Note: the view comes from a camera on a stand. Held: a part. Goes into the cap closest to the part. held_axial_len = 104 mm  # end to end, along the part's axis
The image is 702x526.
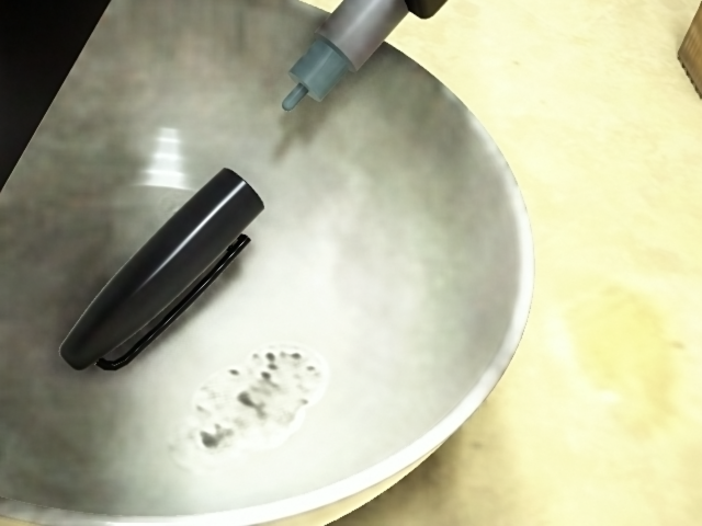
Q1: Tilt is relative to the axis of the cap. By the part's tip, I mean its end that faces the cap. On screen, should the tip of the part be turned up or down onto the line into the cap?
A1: up
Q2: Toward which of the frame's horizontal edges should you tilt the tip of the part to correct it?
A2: Toward the top edge
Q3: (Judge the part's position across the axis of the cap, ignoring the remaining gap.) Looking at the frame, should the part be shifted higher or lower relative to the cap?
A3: Lower
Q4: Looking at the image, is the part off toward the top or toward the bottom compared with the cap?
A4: It's off toward the top of the image.
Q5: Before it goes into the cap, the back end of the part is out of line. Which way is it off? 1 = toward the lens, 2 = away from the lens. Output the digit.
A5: 1
